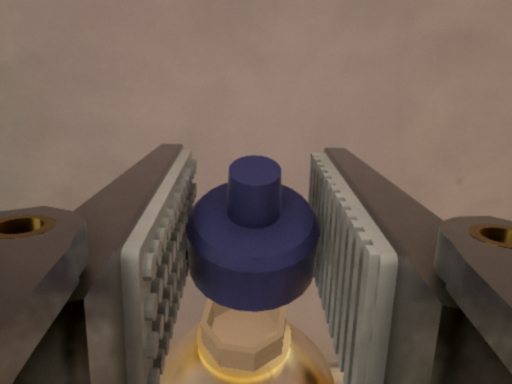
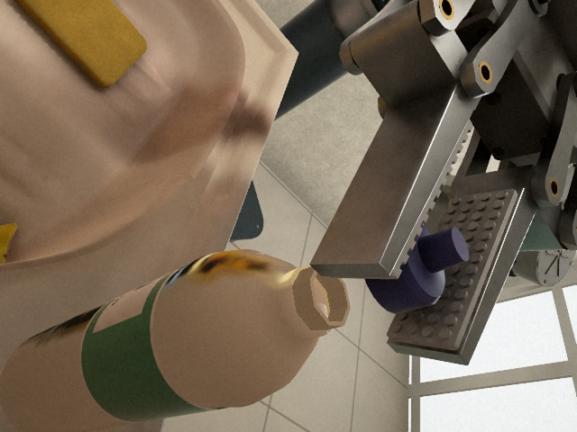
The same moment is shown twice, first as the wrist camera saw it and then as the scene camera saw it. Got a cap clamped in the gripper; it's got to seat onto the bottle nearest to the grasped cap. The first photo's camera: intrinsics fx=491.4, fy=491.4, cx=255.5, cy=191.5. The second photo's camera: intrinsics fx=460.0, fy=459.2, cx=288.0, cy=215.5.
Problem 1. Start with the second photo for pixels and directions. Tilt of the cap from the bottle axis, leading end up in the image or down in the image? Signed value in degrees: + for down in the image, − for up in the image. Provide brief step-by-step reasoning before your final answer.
Leading end at [384, 268]
20 mm back along its center line: [452, 246]
If it were straight, that would be at [453, 246]
The difference has a component of 0.3 px up in the image
At about 4.04 px/mm, that's 0.3 / 4.04 = 0.1 mm
Its back end leans asin(0.1 / 20) = 0° that way
Answer: 0
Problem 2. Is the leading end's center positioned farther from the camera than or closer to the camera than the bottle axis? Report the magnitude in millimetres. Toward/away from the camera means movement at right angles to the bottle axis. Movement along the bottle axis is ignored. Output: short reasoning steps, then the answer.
The second photo: leading end at [384, 268], bottle at [330, 294]
The first photo: leading end at [252, 260], bottle at [244, 315]
Let g be the gap along the axis, d the offset away from the second photo's camera, and s the offset downward in the second photo
s ≈ -2.3 mm
In the second photo it looks 16.4 mm out along the axis: 0.83 g + 0.56 d + 0.01 s = 16.4
In the first photo it looks 10.5 mm out along the axis: 0.61 g - 0.59 d + 0.53 s = 10.5
Solving: g = 19.6 mm, d = 0.4 mm
Answer: farther, 0.4 mm
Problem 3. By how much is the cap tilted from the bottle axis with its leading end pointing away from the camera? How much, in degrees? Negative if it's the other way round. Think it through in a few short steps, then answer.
Leading end at [384, 268]
20 mm back along its center line: [452, 246]
If it were straight, that would be at [453, 246]
The difference has a component of 0.3 px closer to the camera
At about 1.32 px/mm, that's 0.3 / 1.32 = 0.2 mm
Its back end leans asin(0.2 / 20) = 1° that way, so its leading end points farther from the camera
Answer: 1
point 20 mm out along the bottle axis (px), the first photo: [244, 252]
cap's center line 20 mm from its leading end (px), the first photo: [254, 179]
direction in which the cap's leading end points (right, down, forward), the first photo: [-0.03, 0.79, 0.61]
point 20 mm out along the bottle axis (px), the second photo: [388, 276]
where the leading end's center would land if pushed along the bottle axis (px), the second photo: [329, 287]
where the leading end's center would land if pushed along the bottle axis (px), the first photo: [251, 322]
